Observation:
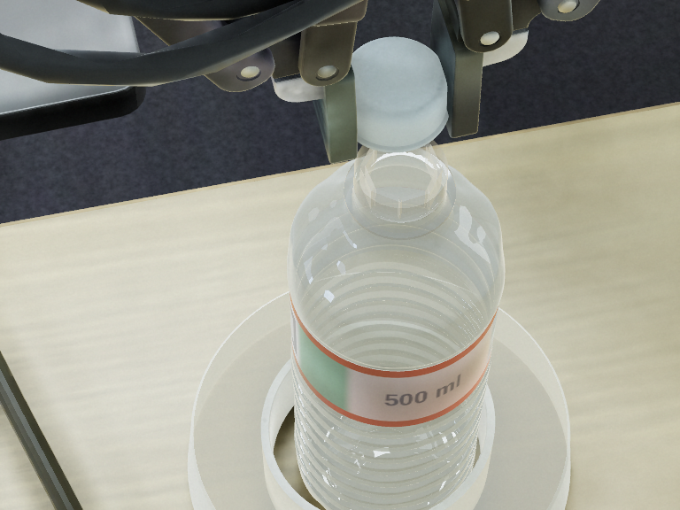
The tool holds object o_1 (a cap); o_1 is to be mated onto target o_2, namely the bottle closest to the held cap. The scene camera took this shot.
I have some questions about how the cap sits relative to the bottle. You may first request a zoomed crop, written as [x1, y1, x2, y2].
[300, 20, 520, 240]
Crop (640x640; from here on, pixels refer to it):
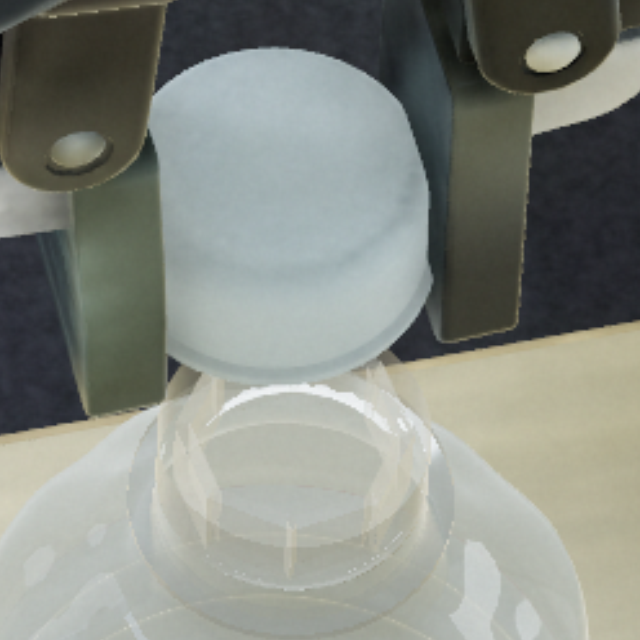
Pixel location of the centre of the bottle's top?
(294, 428)
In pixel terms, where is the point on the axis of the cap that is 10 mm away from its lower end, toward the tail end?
(274, 182)
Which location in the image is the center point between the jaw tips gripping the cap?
(270, 284)
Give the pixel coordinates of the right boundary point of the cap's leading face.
(437, 254)
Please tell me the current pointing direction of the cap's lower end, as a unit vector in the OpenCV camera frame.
[0.01, 0.48, 0.88]
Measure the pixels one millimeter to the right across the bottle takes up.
10.9
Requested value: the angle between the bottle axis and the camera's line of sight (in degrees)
33 degrees
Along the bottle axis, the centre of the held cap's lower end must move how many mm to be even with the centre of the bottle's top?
26.4 mm
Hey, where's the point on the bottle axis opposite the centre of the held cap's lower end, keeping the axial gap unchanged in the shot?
(304, 261)
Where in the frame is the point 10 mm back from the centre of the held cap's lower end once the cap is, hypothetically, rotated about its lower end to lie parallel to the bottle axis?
(275, 179)
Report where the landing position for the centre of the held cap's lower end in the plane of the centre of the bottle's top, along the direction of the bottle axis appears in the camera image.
(264, 414)
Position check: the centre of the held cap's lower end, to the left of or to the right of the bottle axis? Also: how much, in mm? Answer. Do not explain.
Left, 2.8 mm
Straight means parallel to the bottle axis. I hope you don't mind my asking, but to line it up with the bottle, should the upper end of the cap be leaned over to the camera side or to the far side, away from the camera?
Far side
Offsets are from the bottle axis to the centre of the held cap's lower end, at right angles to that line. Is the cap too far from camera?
Yes
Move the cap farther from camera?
No
